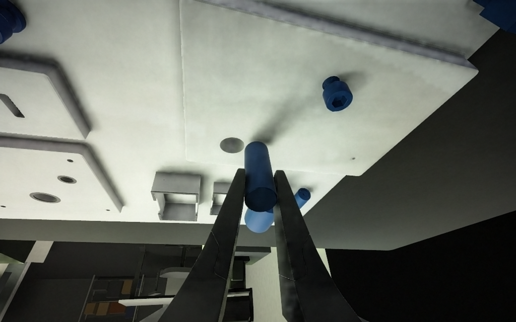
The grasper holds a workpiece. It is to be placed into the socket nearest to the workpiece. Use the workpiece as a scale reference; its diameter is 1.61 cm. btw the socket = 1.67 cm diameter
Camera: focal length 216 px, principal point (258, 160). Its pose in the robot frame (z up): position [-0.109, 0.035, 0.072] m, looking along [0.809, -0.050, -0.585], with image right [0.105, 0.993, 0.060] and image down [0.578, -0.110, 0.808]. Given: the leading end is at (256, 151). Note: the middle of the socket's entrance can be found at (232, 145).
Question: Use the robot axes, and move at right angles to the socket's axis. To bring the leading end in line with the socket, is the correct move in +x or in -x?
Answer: -x

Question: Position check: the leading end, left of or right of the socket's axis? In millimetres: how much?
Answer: right, 16 mm

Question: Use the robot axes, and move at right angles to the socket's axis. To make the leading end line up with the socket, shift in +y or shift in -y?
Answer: -y

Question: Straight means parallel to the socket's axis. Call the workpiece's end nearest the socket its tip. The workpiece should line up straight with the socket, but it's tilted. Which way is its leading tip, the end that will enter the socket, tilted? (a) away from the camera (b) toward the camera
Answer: a

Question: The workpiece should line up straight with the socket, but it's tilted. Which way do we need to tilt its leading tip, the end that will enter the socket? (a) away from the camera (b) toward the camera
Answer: b

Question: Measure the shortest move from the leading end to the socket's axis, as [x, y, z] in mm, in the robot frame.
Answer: [-2.0, -16.1, 0.0]

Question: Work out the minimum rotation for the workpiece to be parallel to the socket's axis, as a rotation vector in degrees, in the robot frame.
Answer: [2, 22, 0]
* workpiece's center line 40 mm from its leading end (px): (259, 188)
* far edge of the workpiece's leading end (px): (256, 161)
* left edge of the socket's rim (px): (220, 146)
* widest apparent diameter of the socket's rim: 24 px
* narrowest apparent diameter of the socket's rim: 16 px
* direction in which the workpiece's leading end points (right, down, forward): [-0.05, -0.52, 0.85]
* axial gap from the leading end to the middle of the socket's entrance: 6 mm
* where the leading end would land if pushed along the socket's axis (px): (255, 145)
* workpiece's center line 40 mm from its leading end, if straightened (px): (260, 206)
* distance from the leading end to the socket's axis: 16 mm
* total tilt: 22.5°
